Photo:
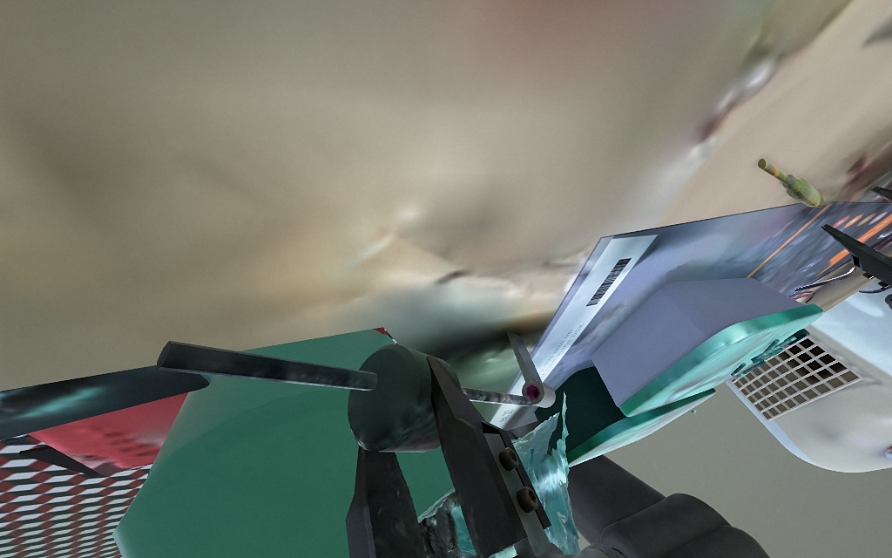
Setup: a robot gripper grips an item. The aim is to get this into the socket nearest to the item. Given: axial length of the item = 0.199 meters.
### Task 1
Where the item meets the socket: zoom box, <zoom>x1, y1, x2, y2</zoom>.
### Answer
<zoom>480, 340, 580, 440</zoom>
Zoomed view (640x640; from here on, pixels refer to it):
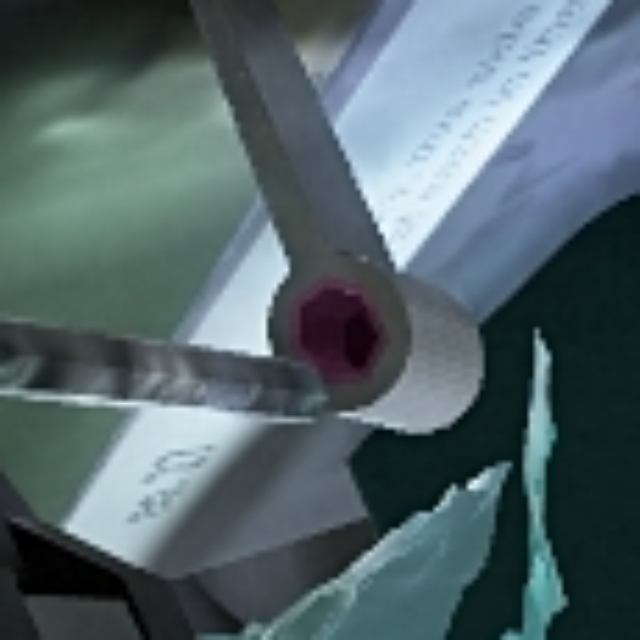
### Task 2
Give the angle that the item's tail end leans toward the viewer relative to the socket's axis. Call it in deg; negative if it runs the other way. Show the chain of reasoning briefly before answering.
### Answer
If it were straight, the item would be seen about 24° from end-on
It's seen about 25° from end-on
Its tail end leans 25 - 24 = 1° away from the viewer, so its leading end points toward the viewer
Final answer: -1
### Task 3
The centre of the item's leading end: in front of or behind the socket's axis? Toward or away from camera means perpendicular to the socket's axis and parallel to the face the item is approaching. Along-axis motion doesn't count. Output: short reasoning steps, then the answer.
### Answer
Leading end at (299, 393), socket at (337, 331)
Gap along the axis ≈ 1.8 mm
Pushed straight in, it lands at (305, 394)
Its miss has a component of 19.8 px away from the viewer
Scale that way ≈ 9.02 px/mm
Offset = 19.8 / 9.02 = 2.2 mm
Final answer: Behind
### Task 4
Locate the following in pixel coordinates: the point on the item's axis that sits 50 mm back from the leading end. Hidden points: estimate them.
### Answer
(55, 328)
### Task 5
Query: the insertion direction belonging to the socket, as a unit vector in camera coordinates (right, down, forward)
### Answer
[0.59, 0.38, 0.71]
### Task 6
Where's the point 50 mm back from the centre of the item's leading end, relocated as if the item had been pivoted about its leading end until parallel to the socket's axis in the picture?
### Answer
(69, 335)
